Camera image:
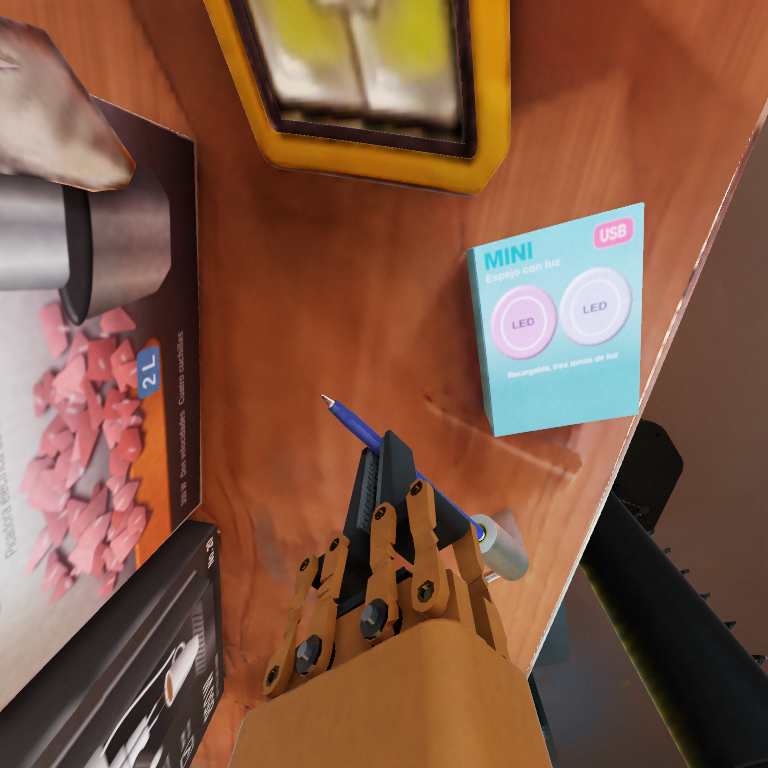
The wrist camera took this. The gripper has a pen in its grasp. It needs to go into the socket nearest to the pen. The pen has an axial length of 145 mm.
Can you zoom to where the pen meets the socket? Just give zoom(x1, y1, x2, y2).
zoom(440, 490, 540, 590)
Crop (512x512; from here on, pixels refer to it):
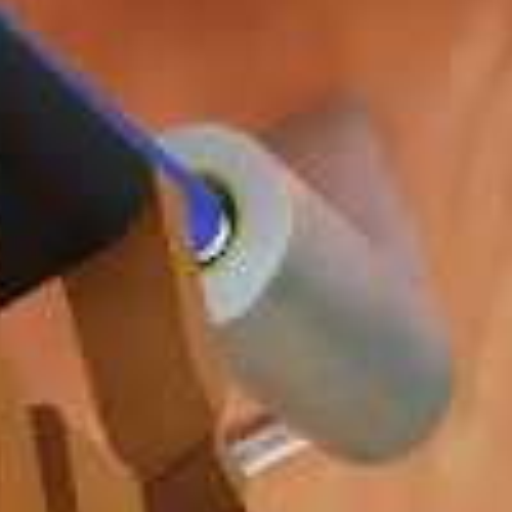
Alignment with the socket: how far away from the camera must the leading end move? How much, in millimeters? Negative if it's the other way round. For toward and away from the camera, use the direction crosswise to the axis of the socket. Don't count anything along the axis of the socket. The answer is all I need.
6
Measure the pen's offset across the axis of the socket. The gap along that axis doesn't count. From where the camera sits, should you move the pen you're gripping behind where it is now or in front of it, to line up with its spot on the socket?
Behind
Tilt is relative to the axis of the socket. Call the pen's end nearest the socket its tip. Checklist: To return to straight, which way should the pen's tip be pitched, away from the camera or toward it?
The tip should be pitched 14° away from the camera.
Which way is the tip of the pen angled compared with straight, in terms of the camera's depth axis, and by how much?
Toward the camera, 14°
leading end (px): (207, 235)
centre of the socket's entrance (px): (192, 221)
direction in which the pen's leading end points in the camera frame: [0.70, 0.67, 0.26]
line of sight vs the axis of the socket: 35°
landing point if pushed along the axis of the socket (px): (220, 246)
